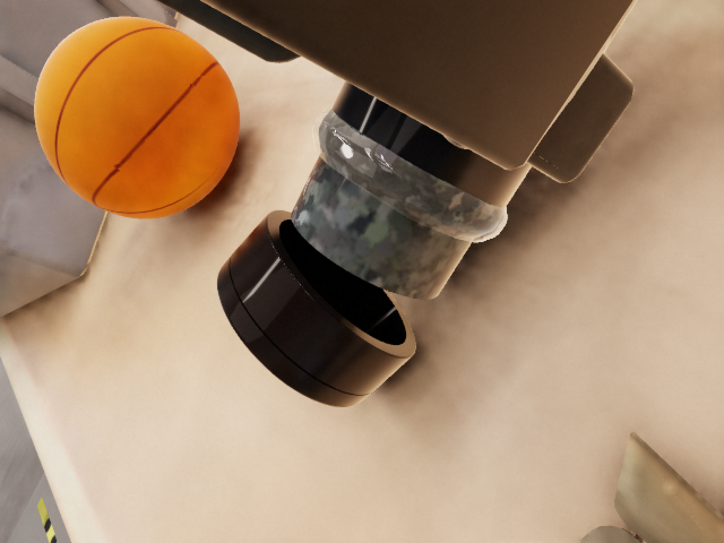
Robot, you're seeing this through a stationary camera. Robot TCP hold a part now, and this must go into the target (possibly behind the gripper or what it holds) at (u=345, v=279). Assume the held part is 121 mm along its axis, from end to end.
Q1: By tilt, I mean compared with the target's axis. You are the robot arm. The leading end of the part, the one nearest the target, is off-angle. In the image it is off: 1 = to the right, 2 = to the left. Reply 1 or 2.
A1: 1
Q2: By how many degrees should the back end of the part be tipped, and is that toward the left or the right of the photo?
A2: 14.5°, toward the right.
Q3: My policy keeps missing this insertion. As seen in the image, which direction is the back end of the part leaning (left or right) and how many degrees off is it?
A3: Left, 14.5 degrees
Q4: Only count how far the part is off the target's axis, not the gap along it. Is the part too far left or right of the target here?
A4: left
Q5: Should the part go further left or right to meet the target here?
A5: right
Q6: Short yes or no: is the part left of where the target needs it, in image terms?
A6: Yes
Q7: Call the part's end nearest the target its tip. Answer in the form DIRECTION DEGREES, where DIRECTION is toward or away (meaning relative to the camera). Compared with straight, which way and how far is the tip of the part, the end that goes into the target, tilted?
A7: away 4.5
